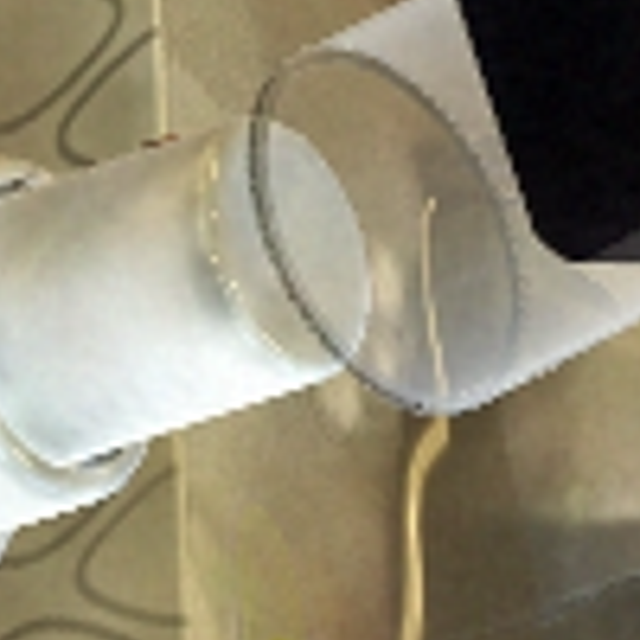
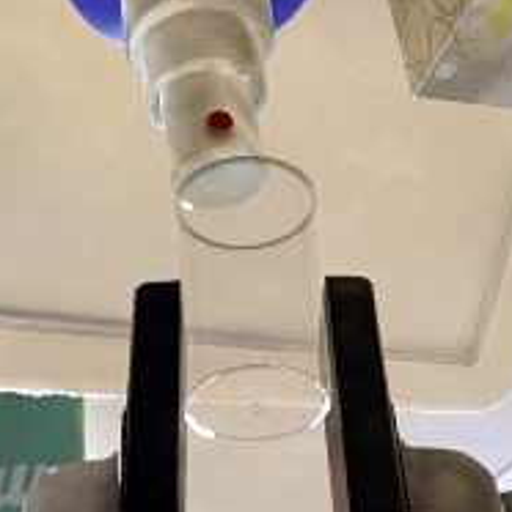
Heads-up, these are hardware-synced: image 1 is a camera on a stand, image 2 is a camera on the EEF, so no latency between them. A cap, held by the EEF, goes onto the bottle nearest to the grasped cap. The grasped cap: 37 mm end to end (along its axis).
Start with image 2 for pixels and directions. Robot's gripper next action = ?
Swing the cap's rear end 3 degrees right and 6 degrees away from the camera, pivoting on its leading end. Move the cap 3.8 mm left. Then slide it straight on.

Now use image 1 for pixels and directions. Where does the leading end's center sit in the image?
(385, 230)

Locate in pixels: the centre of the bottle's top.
(292, 243)

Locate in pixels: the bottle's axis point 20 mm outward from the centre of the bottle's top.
(569, 143)

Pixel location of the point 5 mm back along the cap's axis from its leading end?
(448, 198)

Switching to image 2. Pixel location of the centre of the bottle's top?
(219, 186)

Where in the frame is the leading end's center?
(245, 204)

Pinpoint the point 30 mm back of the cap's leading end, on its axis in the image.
(254, 364)

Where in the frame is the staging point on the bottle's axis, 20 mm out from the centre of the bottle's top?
(231, 291)

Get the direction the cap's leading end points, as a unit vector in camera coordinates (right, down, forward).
[-0.07, -0.71, 0.71]

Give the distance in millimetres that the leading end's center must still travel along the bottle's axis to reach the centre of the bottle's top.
3.9 mm

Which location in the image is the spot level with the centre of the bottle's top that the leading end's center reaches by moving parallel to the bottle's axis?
(243, 185)

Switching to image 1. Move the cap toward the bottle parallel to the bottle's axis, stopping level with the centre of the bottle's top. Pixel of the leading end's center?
(332, 249)
